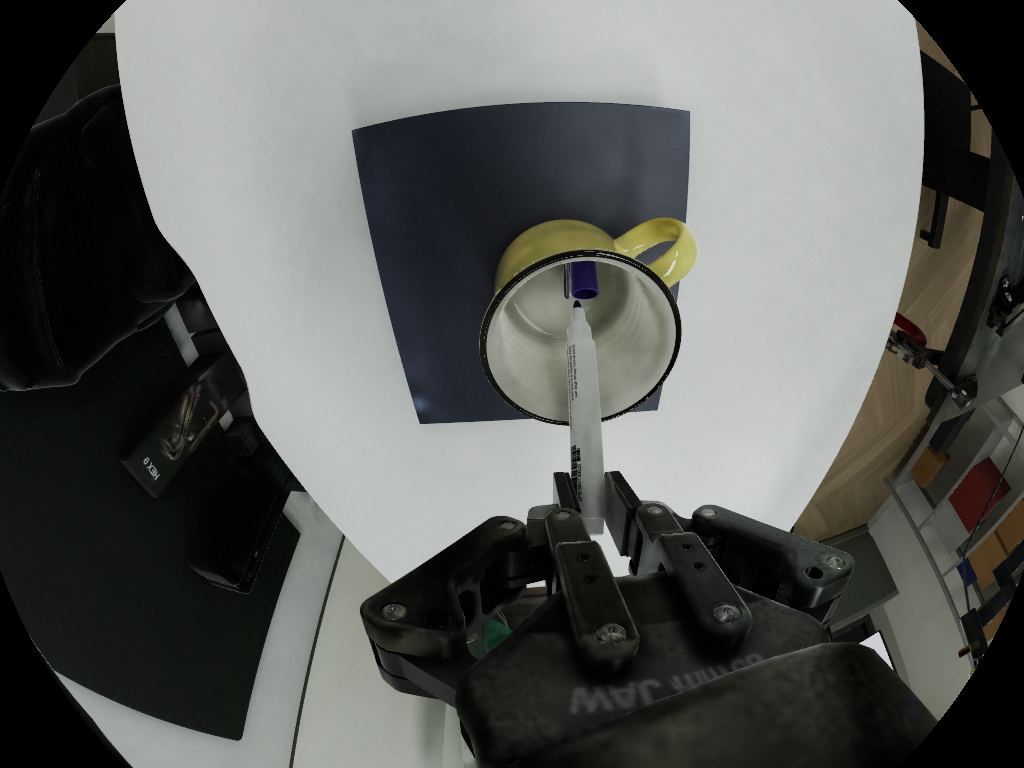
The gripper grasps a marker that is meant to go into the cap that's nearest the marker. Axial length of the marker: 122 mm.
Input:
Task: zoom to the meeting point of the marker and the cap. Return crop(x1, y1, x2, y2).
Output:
crop(530, 260, 630, 360)
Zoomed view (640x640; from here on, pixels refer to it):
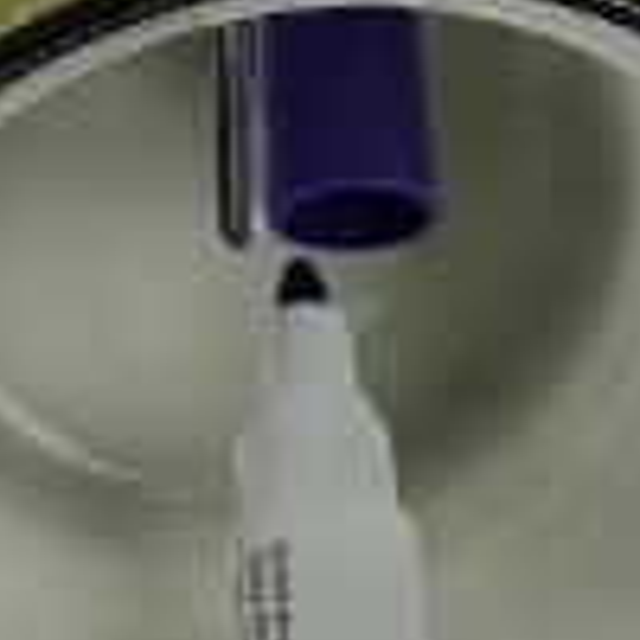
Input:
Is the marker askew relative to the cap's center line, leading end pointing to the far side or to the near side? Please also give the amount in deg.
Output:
far side, 15°
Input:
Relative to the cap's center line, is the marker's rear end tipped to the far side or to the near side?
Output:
near side
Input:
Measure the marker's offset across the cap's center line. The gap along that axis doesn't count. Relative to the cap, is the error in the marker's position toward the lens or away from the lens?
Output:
Toward the lens
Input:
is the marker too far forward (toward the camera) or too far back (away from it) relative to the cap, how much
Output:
too far forward, 3 mm
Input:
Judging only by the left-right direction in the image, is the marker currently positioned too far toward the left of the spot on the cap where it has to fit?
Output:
Yes
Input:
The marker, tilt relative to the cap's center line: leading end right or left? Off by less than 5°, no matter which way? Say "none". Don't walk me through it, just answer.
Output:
none
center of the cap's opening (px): x=354, y=219
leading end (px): x=298, y=259
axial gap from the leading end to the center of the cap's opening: 5 mm
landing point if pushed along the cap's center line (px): x=295, y=208
